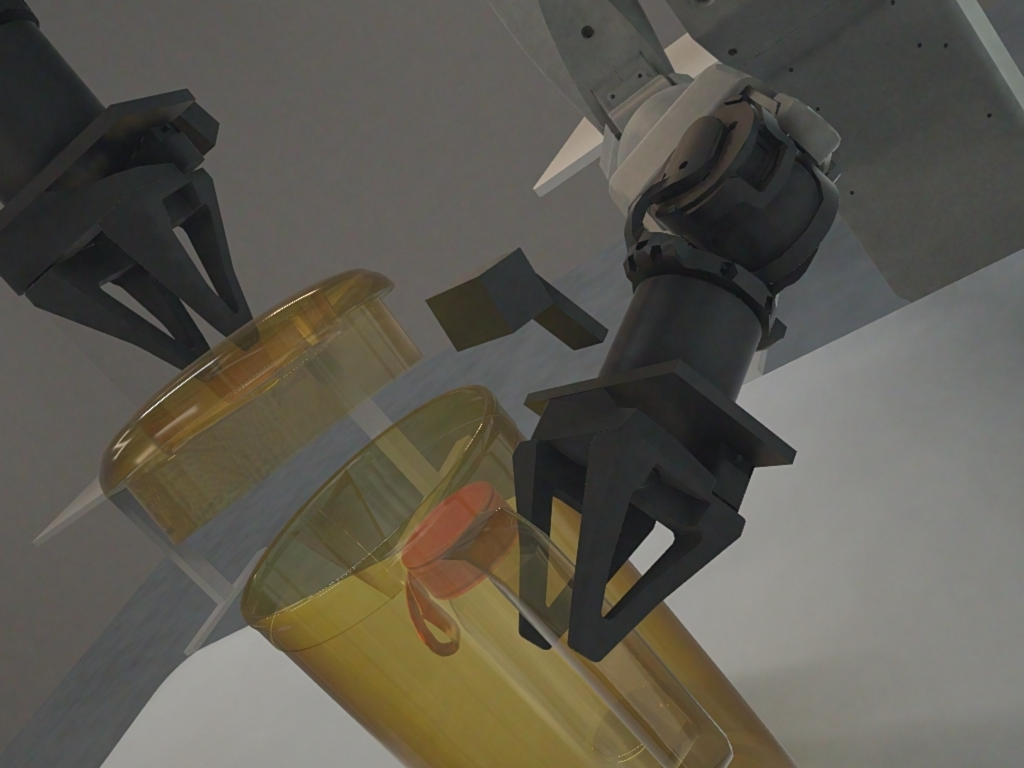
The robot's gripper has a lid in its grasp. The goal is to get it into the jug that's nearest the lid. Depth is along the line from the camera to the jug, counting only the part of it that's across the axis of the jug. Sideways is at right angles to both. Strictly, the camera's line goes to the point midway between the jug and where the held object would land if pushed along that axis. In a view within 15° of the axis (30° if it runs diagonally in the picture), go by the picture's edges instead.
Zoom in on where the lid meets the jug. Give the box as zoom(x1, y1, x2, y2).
zoom(110, 240, 590, 720)
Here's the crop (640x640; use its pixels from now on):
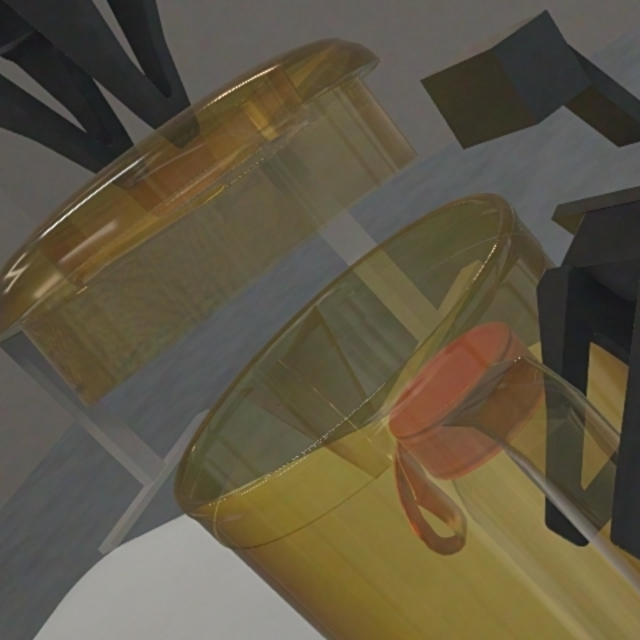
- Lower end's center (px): [257, 277]
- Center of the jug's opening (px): [338, 339]
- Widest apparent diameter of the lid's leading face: 417 px
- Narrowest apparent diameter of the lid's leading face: 6 px
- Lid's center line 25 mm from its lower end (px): [209, 216]
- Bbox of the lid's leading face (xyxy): [86, 154, 418, 407]
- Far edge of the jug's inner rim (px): [305, 306]
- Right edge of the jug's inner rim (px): [489, 197]
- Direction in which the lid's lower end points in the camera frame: [0.60, 0.79, 0.09]
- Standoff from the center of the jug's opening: 37.0 mm
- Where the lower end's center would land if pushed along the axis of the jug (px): [332, 356]
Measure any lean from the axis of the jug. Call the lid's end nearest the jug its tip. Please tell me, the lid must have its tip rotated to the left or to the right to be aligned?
To the right.
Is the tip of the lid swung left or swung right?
It's swung left.
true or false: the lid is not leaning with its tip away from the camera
true
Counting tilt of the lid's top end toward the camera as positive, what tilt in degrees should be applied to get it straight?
10°
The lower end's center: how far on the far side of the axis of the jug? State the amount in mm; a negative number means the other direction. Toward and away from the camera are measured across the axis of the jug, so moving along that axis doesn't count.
-10.9
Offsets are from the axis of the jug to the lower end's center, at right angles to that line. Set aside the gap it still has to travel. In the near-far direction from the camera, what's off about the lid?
It's too near the camera.
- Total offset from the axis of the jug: 12.2 mm
